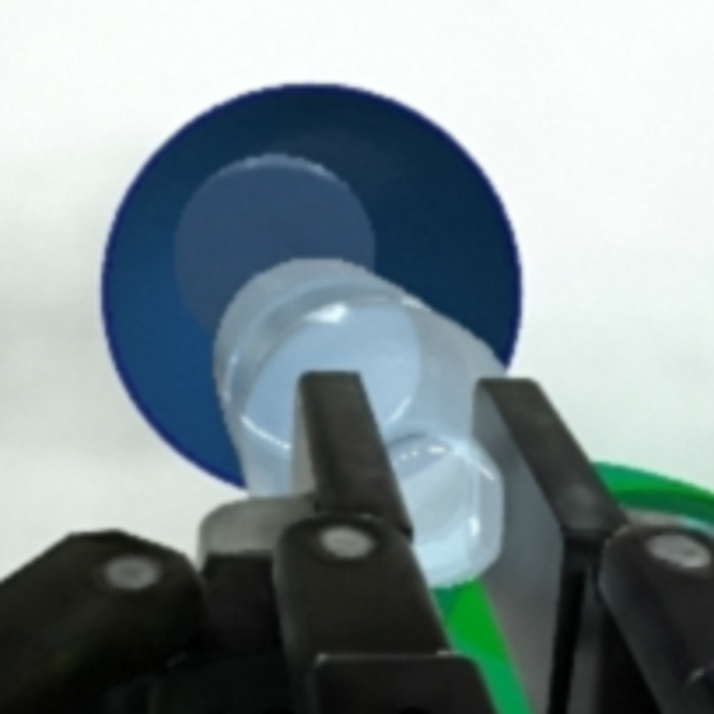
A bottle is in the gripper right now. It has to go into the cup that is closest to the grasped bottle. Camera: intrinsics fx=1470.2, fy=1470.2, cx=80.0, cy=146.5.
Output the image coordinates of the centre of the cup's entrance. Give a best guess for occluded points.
[310, 292]

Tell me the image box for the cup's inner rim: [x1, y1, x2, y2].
[109, 90, 516, 492]

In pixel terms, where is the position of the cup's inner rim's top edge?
[311, 89]

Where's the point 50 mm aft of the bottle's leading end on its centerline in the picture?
[352, 407]

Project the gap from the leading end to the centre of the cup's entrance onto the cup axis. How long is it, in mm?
Hard to tell when looking along the axis: roughly 0 to 16 mm. A look from the side would help.

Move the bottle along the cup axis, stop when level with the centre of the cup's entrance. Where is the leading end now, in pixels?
[314, 357]

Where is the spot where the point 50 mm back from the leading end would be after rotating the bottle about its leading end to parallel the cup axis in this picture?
[355, 412]

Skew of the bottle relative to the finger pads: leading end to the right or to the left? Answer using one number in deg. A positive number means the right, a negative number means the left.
1

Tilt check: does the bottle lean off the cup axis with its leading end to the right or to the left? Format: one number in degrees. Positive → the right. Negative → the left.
1

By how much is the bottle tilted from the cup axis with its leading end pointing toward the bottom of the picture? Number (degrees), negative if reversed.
1

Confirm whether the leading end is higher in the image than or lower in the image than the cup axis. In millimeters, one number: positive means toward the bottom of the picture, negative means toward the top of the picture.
11.9

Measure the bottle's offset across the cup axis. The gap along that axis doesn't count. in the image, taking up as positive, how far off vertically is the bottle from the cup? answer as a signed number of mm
-11.9 mm

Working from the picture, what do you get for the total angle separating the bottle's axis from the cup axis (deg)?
1°
